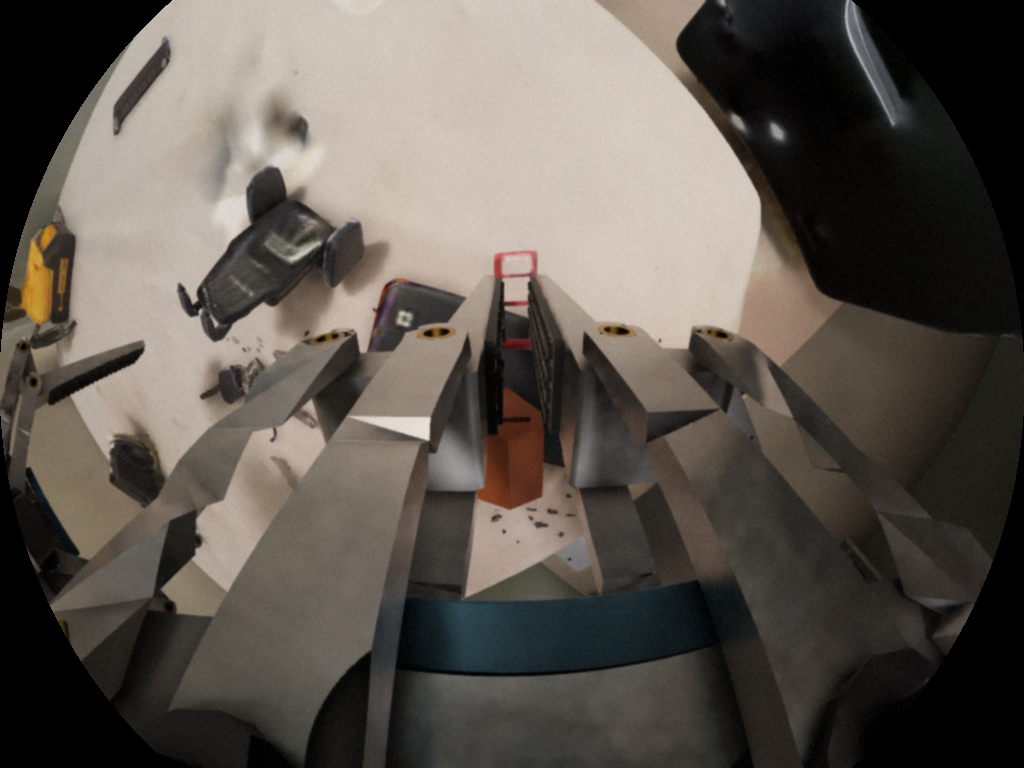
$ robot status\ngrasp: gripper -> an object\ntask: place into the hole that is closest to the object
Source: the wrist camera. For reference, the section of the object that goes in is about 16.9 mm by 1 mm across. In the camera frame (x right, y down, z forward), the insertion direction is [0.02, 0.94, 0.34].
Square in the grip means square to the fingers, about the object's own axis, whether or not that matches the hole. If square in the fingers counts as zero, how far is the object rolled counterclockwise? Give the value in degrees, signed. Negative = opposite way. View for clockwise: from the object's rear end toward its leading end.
-4

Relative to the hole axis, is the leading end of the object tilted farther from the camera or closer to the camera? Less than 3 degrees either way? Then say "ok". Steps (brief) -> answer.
If it were straight, the object would be seen about 75° from end-on
It's seen about 68° from end-on
Its rear end leans 75 - 68 = 7° closer to the camera, so its leading end points farther from the camera
Answer: farther

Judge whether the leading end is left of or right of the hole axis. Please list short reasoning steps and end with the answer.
Leading end at (515, 349), hole at (507, 419)
Gap along the axis ≈ 34.0 mm
Pushed straight in, it lands at (516, 425)
Its miss has a component of 9.0 px right
Scale that way ≈ 2.26 px/mm
Offset = 9.0 / 2.26 = 4.0 mm
Answer: right

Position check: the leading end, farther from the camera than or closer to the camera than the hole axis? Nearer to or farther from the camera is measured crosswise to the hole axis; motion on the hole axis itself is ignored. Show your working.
Leading end at (515, 349), hole at (507, 419)
Gap along the axis ≈ 34.0 mm
Pushed straight in, it lands at (516, 425)
Its miss has a component of 5.9 px closer to the camera
Scale that way ≈ 1.0 px/mm
Offset = 5.9 / 1.0 = 5.9 mm
Answer: closer

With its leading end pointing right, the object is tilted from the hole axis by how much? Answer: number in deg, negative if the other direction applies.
1

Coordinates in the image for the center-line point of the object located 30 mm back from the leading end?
(513, 275)

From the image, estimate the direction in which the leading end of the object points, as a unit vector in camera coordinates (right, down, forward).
[0.03, 0.88, 0.46]

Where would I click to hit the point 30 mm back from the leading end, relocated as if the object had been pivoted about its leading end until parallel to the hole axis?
(514, 274)

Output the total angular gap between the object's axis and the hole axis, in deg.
8 degrees
